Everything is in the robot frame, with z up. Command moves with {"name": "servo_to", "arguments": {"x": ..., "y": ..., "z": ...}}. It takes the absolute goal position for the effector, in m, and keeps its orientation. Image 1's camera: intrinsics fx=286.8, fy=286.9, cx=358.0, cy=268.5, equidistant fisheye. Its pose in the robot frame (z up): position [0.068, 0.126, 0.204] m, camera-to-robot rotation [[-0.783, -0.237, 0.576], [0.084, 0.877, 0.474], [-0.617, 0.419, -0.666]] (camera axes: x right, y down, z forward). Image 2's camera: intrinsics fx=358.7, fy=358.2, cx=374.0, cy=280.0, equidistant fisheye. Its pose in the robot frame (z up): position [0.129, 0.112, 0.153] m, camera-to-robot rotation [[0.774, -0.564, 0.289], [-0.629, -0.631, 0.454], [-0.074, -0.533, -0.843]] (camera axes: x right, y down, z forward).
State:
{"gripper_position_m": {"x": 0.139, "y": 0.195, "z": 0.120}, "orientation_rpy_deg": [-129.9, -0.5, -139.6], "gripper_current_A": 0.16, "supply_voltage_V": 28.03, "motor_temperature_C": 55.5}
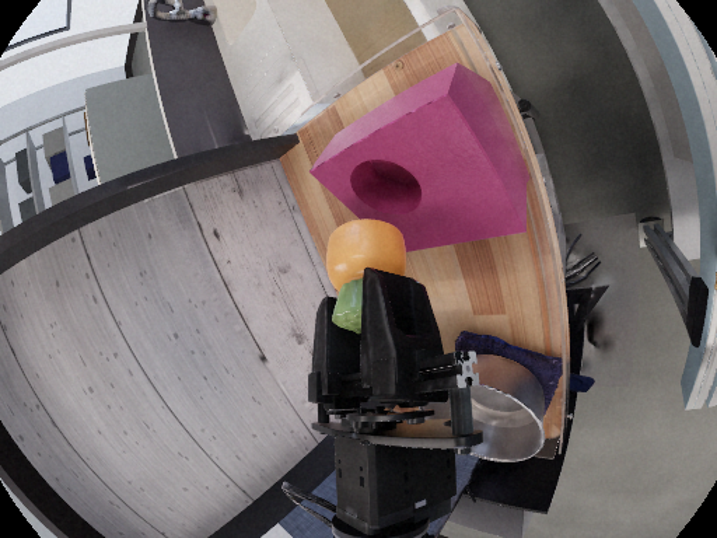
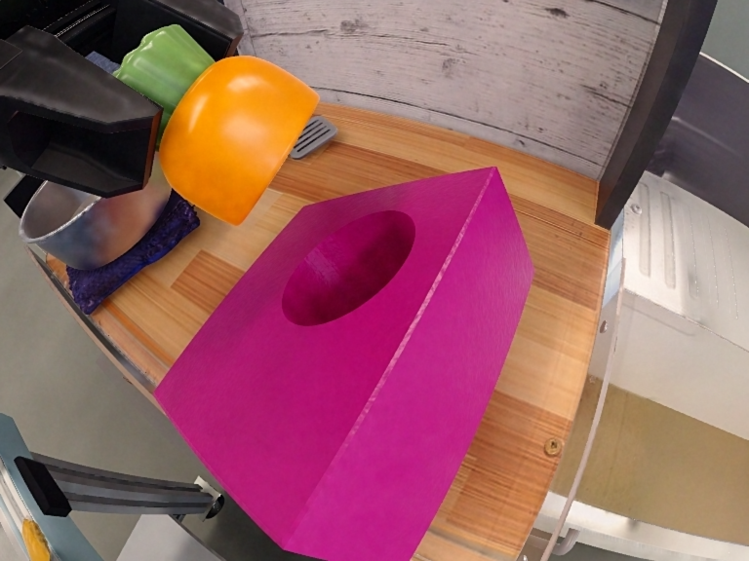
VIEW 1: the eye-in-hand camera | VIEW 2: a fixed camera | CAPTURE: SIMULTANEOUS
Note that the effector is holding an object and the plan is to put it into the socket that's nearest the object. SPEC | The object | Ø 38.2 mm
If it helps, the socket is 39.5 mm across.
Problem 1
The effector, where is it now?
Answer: {"x": 0.139, "y": 0.195, "z": 0.120}
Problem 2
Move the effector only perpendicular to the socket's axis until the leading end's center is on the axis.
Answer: {"name": "servo_to", "arguments": {"x": 0.135, "y": 0.187, "z": 0.124}}
